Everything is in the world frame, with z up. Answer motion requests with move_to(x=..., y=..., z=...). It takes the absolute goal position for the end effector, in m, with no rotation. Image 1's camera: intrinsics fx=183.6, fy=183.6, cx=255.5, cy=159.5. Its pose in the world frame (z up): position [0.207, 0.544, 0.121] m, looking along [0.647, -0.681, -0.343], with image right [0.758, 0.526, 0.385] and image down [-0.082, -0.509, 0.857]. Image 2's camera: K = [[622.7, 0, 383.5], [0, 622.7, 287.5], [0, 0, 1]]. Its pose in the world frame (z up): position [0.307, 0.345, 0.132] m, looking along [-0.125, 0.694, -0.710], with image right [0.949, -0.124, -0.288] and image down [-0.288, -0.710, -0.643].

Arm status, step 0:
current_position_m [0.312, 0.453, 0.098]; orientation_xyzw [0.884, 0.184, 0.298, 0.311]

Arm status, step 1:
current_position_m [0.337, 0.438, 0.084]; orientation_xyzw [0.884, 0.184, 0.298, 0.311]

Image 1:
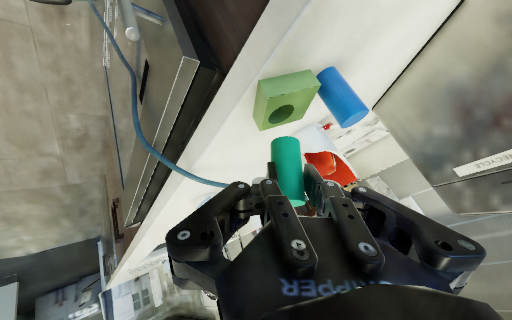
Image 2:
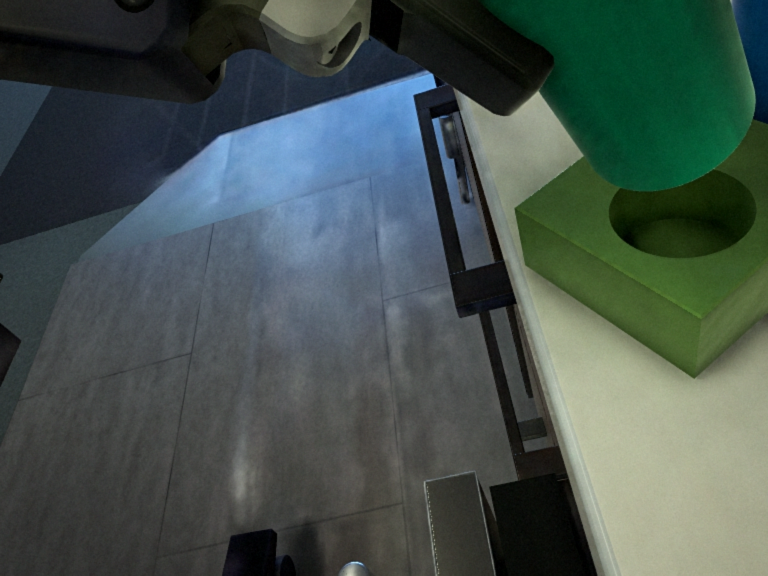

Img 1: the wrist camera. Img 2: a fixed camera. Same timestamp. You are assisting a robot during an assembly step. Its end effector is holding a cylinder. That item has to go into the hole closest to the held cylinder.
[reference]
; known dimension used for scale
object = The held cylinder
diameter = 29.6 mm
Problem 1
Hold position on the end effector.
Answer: move_to(x=0.337, y=0.438, z=0.084)
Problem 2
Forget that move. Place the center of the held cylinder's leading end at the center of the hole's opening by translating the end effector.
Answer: move_to(x=0.345, y=0.446, z=0.052)
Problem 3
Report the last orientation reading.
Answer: [0.884, 0.184, 0.298, 0.311]
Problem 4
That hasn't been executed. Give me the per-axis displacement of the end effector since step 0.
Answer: [0.025, -0.015, -0.014]
